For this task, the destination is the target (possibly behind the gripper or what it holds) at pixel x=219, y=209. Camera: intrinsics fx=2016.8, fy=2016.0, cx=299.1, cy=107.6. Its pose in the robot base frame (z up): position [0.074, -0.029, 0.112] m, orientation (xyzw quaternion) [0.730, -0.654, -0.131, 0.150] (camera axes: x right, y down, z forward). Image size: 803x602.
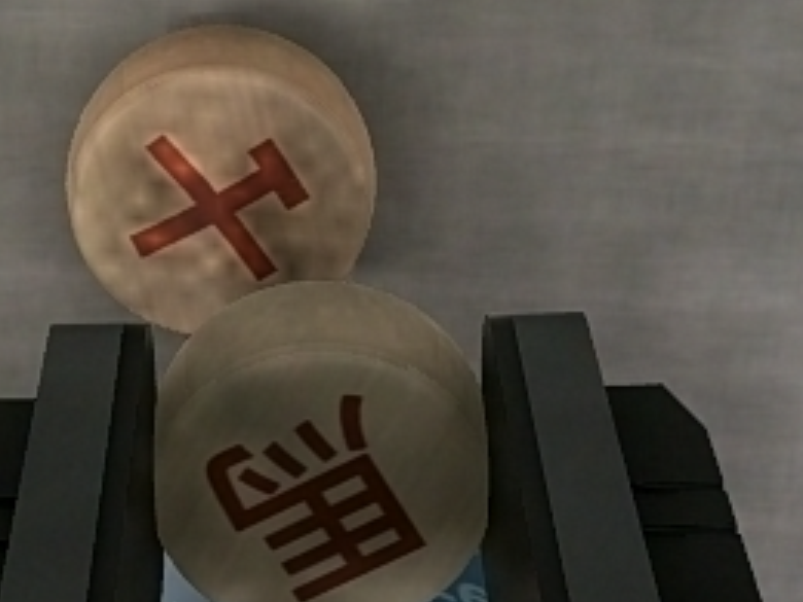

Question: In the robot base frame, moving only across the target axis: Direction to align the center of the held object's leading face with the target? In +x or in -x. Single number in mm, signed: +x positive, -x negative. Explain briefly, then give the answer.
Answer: Move right ≈ -8.0 mm, along [0.09, -1.00, 0.00]
Move away from the camera ≈ -9.6 mm, along [-1.00, -0.09, 0.00]
x: -8.0 × 0.09 + -9.6 × -1.0 = 8.9 mm
So: 8.9

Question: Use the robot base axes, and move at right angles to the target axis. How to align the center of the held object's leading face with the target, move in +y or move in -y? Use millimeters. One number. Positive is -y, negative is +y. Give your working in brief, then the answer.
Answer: Move right ≈ -8.0 mm, along [0.09, -1.00, 0.00]
Move away from the camera ≈ -9.6 mm, along [-1.00, -0.09, 0.00]
y: -8.0 × -1.0 + -9.6 × -0.09 = 8.9 mm
So: -8.9

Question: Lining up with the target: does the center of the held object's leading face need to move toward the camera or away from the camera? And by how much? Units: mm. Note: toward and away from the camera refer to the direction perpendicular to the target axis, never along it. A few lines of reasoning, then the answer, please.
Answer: Leading end at (319, 419), target at (219, 209)
Gap along the axis ≈ 15.8 mm
Pushed straight on, it lands at (316, 317)
Its miss has a component of 106.0 px away from the camera
Scale that way ≈ 11.0 px/mm
Offset = 106.0 / 11.0 = 9.6 mm
So: Toward, 9.6 mm

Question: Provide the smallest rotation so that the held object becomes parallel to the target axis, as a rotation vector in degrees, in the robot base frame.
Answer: [0, 0, 0]

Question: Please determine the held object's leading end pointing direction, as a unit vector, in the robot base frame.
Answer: [0.00, 0.00, -1.00]
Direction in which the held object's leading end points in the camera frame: [-0.01, -0.39, 0.92]
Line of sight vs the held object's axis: 32°
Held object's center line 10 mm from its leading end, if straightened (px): (321, 495)
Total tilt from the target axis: 0°
